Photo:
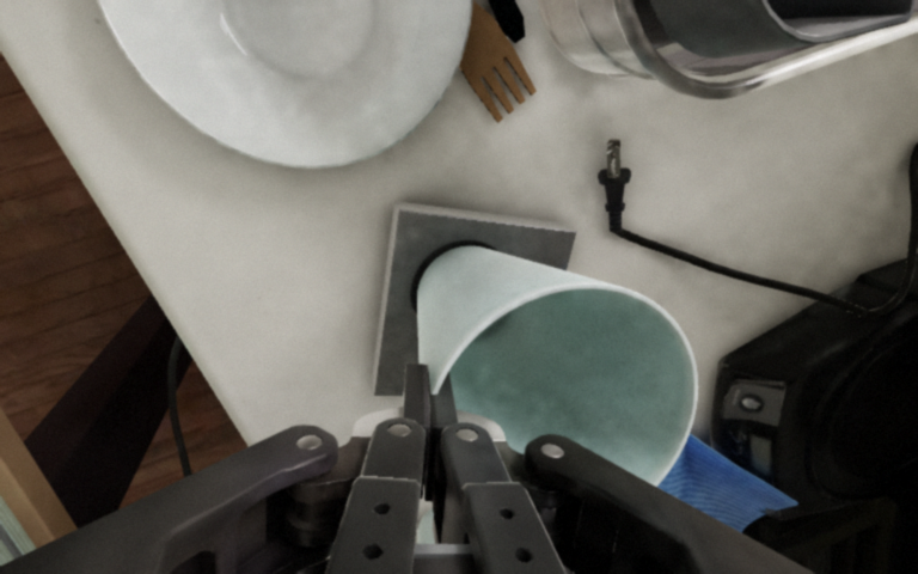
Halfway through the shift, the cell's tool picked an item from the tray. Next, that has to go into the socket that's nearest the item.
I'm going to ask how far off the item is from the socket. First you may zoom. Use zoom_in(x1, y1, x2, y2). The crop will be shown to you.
zoom_in(350, 184, 740, 574)
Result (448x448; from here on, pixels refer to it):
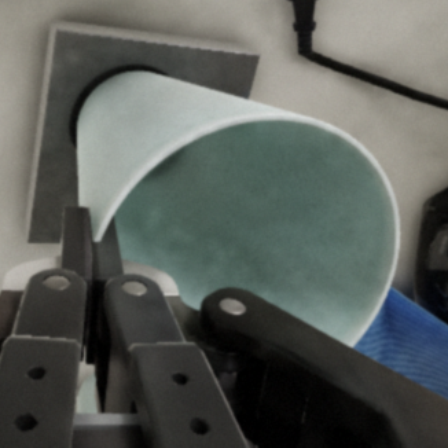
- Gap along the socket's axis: 4 mm
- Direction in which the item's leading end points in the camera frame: [-0.22, -0.29, 0.93]
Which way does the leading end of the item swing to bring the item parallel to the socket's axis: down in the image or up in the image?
Up
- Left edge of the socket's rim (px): [69, 129]
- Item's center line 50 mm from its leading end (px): [163, 165]
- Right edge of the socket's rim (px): [188, 118]
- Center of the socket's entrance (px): [130, 123]
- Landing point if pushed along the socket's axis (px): [132, 124]
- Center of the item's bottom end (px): [134, 127]
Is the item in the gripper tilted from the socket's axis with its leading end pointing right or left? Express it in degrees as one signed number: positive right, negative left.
1
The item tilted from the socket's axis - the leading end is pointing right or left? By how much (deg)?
Right, 1 degree
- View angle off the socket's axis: 26 degrees
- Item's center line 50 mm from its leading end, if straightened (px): [164, 174]
